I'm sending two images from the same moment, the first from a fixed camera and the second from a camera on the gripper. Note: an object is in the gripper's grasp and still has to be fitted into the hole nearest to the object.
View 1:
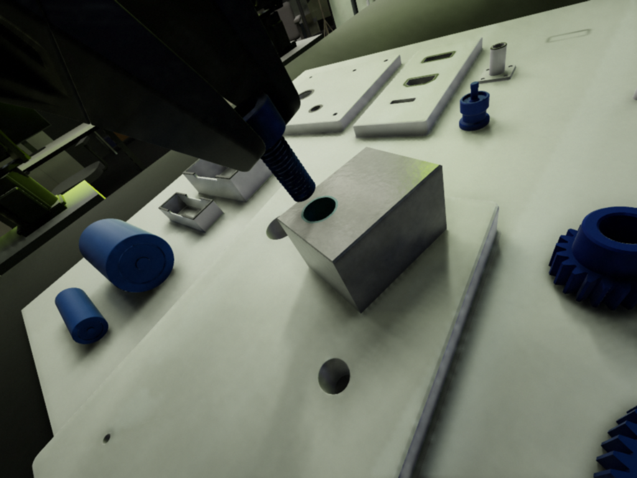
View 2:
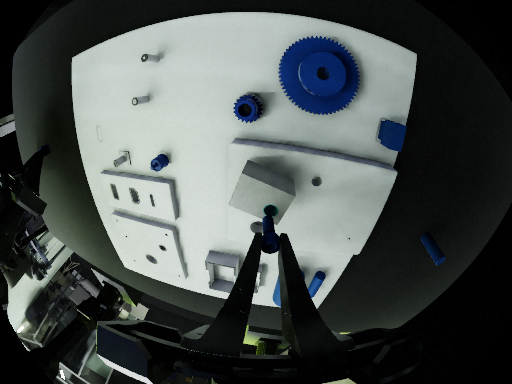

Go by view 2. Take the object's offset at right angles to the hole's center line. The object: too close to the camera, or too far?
Too far
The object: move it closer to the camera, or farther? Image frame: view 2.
Closer
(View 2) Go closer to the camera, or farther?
Closer.
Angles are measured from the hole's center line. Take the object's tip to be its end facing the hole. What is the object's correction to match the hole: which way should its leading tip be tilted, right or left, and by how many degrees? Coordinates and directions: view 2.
Right, 9 degrees
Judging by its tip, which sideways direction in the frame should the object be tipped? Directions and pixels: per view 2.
Right
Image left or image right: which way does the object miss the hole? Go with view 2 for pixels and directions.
Image left
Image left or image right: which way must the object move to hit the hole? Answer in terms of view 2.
Image right
